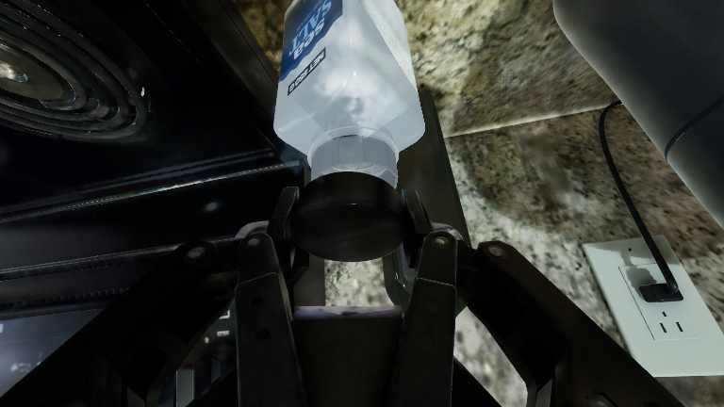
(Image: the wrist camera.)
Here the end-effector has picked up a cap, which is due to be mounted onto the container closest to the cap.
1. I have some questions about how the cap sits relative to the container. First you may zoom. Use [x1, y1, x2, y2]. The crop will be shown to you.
[240, 100, 440, 300]
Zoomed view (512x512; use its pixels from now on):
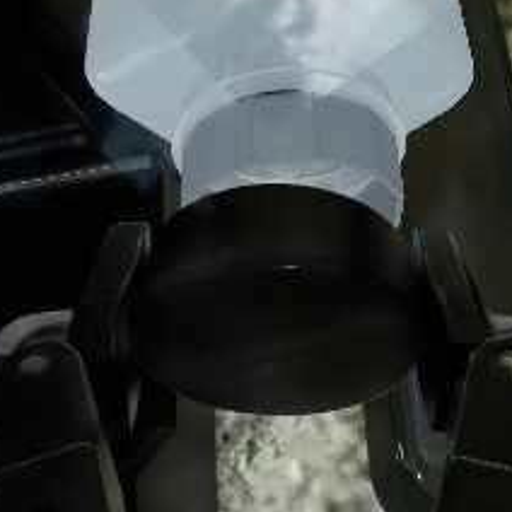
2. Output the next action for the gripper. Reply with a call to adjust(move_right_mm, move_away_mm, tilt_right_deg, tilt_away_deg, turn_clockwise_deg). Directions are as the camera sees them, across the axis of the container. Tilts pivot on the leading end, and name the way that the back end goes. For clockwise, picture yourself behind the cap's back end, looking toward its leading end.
adjust(3.4, 3.0, 3, 13, 0)
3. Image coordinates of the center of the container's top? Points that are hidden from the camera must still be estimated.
(294, 220)
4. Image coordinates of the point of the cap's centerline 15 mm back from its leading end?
(281, 338)
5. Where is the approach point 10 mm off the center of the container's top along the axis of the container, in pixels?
(297, 261)
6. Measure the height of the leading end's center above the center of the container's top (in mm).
14.8 mm
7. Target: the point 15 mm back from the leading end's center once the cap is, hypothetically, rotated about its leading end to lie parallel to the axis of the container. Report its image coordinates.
(286, 345)
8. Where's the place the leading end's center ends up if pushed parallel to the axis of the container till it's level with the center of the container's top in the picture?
(279, 215)
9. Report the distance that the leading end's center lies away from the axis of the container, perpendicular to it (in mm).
4.5 mm
